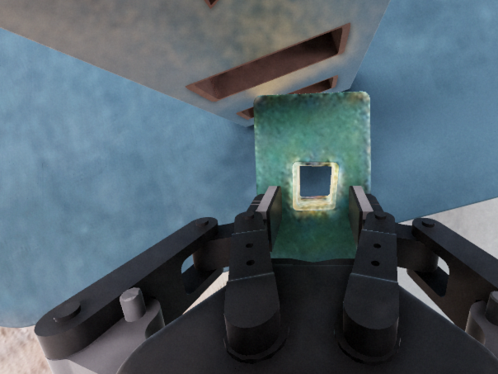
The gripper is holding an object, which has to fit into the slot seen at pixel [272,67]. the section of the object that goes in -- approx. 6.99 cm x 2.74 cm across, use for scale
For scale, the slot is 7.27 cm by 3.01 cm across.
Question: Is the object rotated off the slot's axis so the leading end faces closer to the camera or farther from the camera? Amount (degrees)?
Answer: 5° closer

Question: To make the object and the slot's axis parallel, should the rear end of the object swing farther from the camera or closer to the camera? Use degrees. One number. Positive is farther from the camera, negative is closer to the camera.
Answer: -5

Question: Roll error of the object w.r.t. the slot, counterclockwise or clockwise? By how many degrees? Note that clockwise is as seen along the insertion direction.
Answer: 1° counterclockwise

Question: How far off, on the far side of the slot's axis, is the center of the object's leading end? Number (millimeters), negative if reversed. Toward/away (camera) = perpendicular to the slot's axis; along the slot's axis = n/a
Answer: 33.2

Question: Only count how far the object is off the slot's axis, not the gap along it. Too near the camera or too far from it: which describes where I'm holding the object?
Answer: Too far from it.

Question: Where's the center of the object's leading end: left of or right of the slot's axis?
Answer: right

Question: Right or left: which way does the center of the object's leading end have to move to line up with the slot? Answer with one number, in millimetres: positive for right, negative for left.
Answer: -15.5

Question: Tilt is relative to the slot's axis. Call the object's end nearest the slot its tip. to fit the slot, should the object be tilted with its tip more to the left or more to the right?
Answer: left

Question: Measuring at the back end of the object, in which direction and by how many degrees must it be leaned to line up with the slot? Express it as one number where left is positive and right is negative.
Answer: -19°
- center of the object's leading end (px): (312, 95)
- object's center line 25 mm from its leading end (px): (312, 135)
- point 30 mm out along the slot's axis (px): (293, 123)
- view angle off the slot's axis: 69°
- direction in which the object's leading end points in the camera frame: [-0.02, -0.99, -0.14]
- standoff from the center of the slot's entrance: 12.5 mm
